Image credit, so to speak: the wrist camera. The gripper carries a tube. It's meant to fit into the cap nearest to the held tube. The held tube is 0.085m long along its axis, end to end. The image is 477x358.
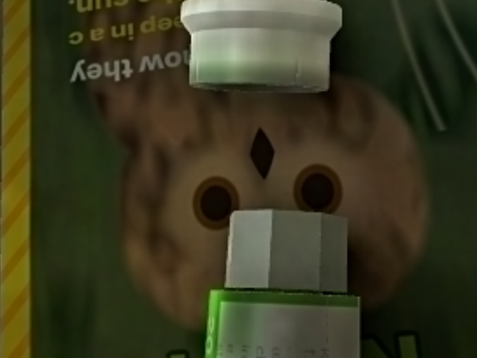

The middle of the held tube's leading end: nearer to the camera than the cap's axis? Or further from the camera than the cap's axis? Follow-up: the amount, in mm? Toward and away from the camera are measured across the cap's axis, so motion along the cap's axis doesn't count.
Unclear from this view: probably between 5.0 mm nearer and 18.0 mm further. A closer look or another angle would help.
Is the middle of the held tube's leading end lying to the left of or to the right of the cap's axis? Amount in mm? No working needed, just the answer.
right, 6.8 mm
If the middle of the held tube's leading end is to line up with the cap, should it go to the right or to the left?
left
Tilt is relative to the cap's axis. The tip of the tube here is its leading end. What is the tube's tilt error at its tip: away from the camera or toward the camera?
The tip is off by 11° away from the camera.
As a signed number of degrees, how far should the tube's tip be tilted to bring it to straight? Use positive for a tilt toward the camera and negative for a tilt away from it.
+11°
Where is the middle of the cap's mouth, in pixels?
(259, 88)
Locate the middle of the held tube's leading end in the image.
(288, 216)
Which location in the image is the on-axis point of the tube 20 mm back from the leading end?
(283, 329)
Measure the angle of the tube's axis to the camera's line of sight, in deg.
85 degrees
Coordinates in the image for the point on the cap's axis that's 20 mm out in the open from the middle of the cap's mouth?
(254, 189)
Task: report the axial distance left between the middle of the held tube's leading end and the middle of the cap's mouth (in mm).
24.8 mm
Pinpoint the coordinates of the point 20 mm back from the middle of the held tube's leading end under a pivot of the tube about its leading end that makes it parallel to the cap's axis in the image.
(284, 326)
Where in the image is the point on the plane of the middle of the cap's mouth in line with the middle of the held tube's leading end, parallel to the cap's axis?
(291, 89)
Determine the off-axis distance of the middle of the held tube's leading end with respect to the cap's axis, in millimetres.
6.8 mm
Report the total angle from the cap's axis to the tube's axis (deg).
11 degrees
